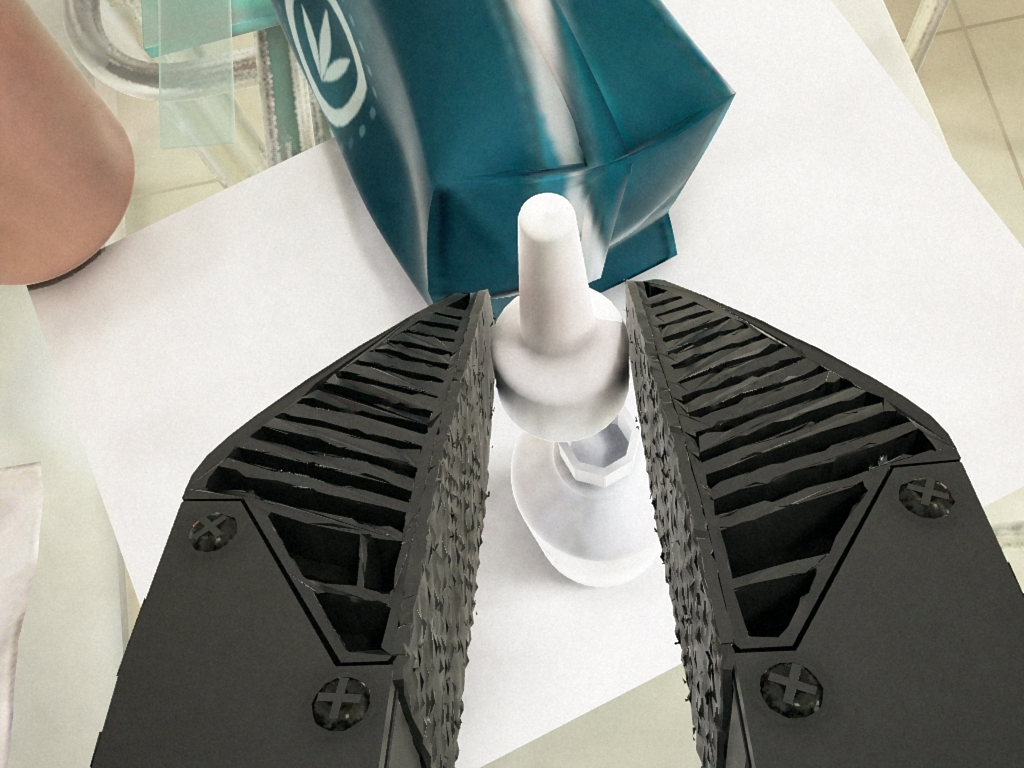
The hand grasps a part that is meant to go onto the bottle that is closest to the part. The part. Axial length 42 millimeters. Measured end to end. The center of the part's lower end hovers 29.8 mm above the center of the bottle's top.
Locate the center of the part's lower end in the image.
[563, 384]
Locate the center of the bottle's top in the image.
[599, 435]
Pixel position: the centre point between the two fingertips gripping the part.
[558, 308]
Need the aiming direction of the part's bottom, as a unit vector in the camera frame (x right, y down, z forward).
[0.09, 0.43, 0.90]
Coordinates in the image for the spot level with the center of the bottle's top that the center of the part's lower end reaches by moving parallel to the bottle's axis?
[569, 430]
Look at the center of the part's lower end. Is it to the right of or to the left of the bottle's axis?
left
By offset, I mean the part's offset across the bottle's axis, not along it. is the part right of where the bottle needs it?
no
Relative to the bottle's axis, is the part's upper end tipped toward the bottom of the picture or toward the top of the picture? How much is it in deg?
up, 9 degrees
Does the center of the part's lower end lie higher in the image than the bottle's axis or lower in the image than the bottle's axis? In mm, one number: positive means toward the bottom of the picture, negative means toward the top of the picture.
-1.0
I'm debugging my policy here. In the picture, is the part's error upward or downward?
Upward
